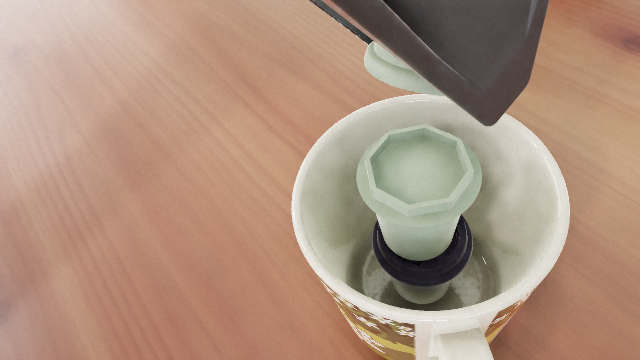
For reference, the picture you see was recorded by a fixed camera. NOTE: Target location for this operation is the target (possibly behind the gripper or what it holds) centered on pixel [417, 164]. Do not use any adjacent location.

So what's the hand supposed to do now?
Tilt the held lid's back end 6 deg to the left and 21 deg nearer to the camera, pivoting on its bottom. Move the held lid 5.2 mm to the left and 7.1 mm nearer to the camera. Then slide it straight on.
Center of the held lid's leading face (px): (440, 64)
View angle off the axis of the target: 37 deg
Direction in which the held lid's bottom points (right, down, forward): [0.01, 0.82, 0.57]
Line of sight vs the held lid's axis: 70 deg
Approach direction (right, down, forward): [0.18, 0.57, 0.80]
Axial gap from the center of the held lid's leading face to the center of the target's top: 29.7 mm
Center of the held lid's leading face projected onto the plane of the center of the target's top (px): (436, 144)
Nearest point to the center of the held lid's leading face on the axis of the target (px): (417, 86)
